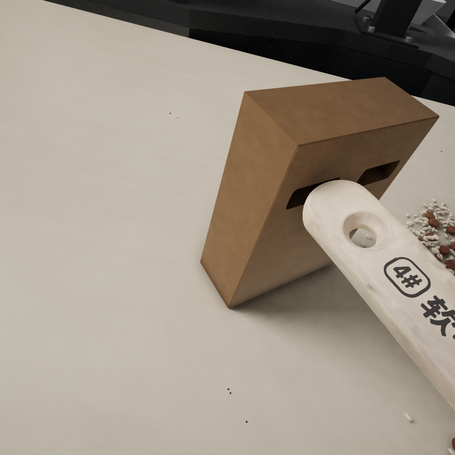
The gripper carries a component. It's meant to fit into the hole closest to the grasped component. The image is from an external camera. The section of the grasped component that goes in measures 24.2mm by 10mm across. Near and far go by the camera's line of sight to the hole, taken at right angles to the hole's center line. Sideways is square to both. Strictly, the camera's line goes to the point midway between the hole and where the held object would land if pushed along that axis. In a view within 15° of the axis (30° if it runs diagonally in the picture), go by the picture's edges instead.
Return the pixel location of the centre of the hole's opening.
(313, 193)
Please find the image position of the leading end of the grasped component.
(318, 190)
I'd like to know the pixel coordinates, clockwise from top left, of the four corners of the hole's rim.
(293, 190), (341, 176), (330, 196), (284, 210)
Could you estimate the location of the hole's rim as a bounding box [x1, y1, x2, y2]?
[284, 176, 341, 210]
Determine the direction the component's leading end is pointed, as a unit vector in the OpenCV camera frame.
[-0.49, -0.71, 0.51]
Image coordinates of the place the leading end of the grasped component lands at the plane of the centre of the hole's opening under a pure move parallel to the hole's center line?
(309, 181)
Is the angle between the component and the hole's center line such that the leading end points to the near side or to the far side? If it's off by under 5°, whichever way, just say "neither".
neither
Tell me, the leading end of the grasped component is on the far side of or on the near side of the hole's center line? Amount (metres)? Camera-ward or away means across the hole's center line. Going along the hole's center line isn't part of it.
near side, 0.0097 m
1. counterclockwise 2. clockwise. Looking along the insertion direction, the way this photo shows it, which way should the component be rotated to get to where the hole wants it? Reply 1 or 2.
2
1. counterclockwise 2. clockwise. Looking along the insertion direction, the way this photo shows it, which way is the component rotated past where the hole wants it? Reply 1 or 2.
1
